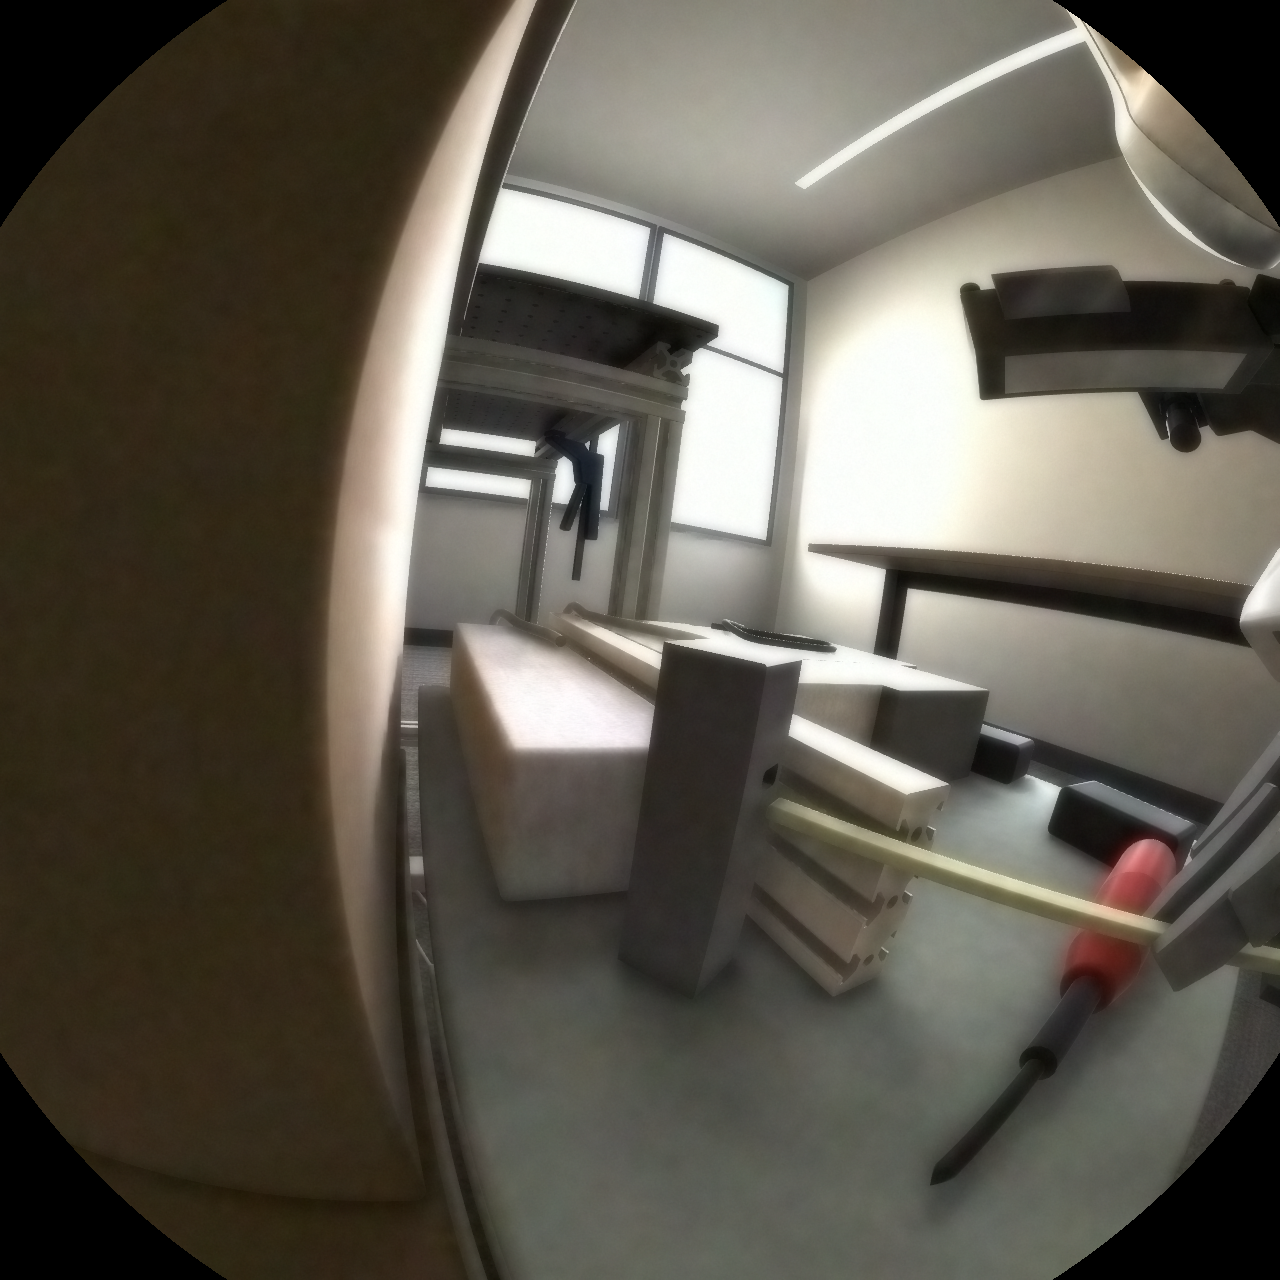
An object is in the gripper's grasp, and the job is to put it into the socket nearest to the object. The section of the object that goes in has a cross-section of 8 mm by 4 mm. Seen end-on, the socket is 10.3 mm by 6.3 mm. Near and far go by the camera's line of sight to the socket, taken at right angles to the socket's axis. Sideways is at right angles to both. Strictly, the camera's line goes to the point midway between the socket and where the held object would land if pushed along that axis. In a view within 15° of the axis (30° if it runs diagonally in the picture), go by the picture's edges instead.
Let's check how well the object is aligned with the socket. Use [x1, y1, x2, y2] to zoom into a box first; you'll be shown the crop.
[730, 710, 890, 870]
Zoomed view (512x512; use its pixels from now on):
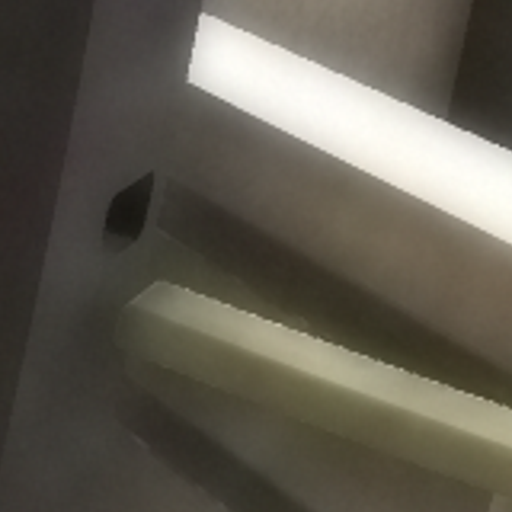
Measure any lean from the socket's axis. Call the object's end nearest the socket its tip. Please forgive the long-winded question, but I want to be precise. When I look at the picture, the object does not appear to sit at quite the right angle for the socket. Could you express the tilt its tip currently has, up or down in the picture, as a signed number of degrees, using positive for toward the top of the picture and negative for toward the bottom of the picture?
+3°
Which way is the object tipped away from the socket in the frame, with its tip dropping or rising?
rising
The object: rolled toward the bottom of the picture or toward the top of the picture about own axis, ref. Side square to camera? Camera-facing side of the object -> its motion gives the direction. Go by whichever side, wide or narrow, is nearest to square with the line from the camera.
Down
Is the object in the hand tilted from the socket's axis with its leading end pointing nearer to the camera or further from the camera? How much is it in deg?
0 deg
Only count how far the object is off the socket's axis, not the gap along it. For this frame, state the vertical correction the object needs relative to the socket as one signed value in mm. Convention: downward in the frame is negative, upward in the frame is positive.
+7.0 mm
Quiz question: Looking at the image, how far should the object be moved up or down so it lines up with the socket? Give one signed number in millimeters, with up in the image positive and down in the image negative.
+7.0 mm
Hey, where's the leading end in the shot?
(133, 310)
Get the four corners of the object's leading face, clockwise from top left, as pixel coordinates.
(119, 304), (157, 273), (146, 316), (107, 347)
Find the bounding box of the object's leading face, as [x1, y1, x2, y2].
[107, 273, 157, 347]
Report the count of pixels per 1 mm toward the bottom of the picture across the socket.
12.3
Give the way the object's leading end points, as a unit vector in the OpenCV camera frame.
[-0.78, -0.23, 0.58]
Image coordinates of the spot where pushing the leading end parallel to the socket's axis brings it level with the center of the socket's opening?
(102, 300)
